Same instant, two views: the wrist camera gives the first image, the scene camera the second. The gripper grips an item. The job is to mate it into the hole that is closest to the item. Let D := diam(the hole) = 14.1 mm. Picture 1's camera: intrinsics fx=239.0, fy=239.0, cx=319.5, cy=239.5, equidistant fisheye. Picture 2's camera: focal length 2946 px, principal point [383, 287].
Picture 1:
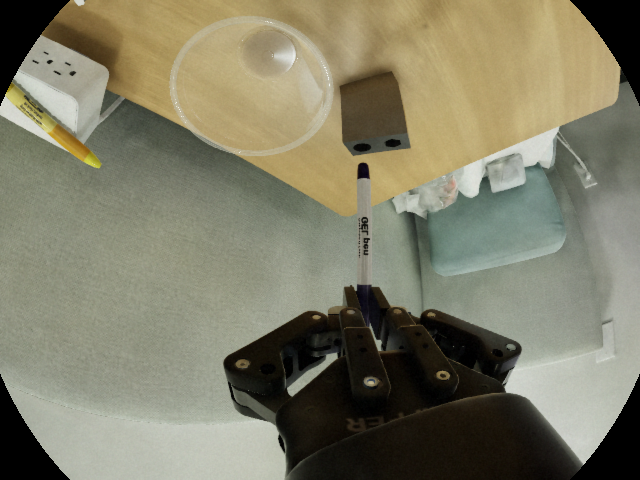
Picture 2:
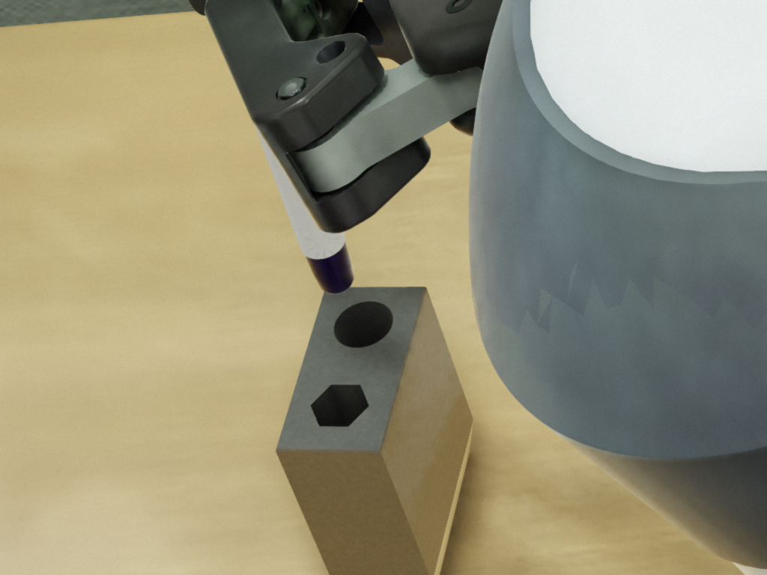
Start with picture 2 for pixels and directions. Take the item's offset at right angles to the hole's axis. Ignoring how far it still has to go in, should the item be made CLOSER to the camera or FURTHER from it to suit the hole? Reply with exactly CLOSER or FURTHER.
CLOSER
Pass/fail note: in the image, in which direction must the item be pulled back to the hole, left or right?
Right
